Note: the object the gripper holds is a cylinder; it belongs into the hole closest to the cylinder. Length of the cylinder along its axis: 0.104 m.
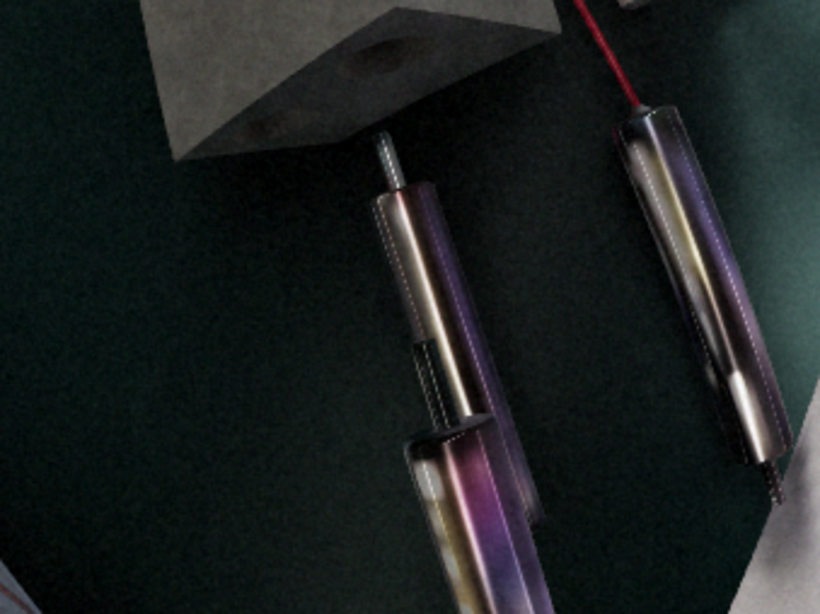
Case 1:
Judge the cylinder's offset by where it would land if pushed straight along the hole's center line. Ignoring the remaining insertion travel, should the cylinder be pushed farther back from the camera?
Yes.

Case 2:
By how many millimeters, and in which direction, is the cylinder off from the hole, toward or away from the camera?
3.7 mm toward the camera

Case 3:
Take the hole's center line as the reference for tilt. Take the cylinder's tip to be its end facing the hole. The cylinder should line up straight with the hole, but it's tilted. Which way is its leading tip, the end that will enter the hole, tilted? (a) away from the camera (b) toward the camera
a

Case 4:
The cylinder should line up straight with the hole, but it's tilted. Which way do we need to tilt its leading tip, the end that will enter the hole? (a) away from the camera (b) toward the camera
b

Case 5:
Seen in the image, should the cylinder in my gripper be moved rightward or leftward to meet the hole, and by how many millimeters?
Rightward, 5.1 mm

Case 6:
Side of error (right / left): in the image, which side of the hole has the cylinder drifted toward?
Left

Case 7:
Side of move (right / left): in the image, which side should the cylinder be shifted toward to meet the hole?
Right
